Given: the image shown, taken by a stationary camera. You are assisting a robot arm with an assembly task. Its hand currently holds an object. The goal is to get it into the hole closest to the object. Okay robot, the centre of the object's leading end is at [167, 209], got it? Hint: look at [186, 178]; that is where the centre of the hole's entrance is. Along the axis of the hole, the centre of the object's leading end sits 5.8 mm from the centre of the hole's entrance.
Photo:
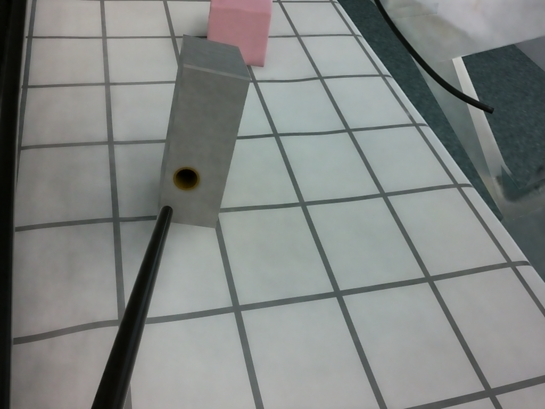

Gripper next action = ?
Tilt the object's back end 7° to the right, pivoting on its leading end. Move the object 5.8 mm to the right and 8.2 mm toward the viewer. Then slide it straight in.
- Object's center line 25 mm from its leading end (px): [153, 255]
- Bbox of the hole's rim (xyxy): [175, 169, 197, 188]
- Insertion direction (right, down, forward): [-0.15, -0.50, 0.85]
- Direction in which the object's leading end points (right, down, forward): [-0.03, -0.48, 0.87]
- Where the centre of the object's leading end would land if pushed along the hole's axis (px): [167, 200]
